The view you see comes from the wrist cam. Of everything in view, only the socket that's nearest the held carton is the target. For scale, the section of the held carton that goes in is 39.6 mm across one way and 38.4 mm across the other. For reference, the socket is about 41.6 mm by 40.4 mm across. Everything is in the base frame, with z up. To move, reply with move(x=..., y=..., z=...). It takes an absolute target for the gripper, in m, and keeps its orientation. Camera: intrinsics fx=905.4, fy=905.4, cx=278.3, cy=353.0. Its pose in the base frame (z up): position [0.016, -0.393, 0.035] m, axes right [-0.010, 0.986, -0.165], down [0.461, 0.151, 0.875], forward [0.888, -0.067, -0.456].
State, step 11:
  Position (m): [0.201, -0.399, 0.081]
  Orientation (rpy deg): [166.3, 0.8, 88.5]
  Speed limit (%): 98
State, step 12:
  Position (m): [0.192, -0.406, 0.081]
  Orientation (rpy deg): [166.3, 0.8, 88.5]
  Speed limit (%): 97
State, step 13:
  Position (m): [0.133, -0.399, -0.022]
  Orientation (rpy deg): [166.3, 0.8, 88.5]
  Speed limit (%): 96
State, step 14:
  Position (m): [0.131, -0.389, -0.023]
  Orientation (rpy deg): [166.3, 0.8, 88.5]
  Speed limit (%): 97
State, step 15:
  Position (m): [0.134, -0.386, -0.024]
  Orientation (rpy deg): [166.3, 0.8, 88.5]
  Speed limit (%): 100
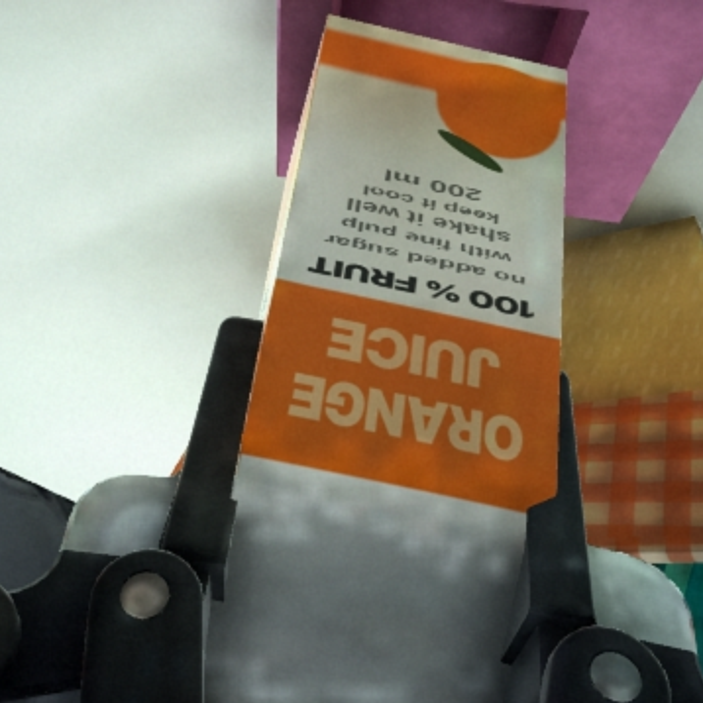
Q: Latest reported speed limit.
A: 100%

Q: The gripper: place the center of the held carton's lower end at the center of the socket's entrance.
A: move(x=0.135, y=-0.382, z=-0.033)
